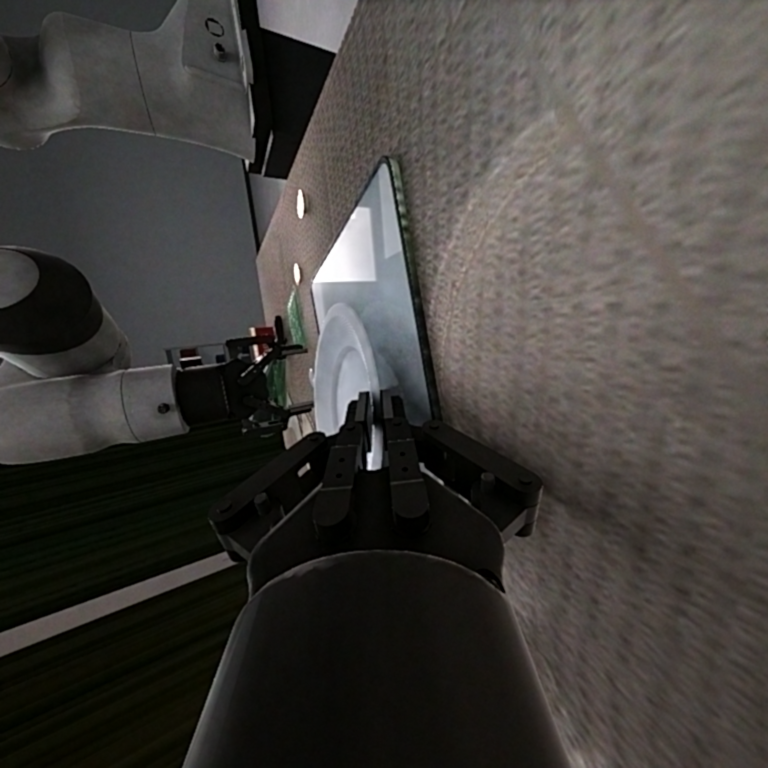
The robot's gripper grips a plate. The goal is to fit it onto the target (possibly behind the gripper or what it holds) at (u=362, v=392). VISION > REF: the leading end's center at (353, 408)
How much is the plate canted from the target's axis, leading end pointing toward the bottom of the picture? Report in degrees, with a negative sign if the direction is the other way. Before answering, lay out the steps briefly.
Leading end at (353, 408)
10 mm back along its center line: (343, 409)
If it were straight, that would be at (343, 410)
The difference has a component of 1.4 px toward the top of the picture
At about 1.1 px/mm, that's 1.4 / 1.1 = 1.3 mm
Its tail end leans asin(1.3 / 10) = 7° that way, so its leading end points toward the bottom of the picture
So: +7
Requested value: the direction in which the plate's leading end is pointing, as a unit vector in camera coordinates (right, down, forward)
[0.90, -0.04, 0.44]
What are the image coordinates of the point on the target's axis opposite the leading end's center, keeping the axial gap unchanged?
(348, 395)
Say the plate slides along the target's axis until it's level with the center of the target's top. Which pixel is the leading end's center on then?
(367, 405)
